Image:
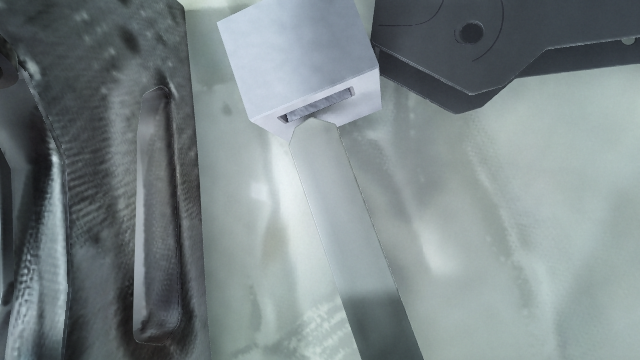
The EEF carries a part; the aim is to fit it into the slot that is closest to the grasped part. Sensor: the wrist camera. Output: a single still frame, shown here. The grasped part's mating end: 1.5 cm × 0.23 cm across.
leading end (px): (305, 120)
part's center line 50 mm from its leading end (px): (365, 290)
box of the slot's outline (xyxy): [278, 87, 352, 122]
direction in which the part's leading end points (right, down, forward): [-0.32, -0.93, 0.15]
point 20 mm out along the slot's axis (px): (341, 173)
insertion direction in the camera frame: [-0.33, -0.94, 0.12]
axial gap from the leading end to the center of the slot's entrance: 2 mm
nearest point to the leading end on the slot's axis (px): (318, 111)
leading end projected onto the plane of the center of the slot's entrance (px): (304, 115)
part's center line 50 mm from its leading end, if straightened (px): (365, 289)
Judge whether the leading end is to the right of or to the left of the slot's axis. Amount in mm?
left, 4 mm
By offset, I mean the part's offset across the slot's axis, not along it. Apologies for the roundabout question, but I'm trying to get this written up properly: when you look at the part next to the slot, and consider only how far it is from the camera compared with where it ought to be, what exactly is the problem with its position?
It's too far from the camera
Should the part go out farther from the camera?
No
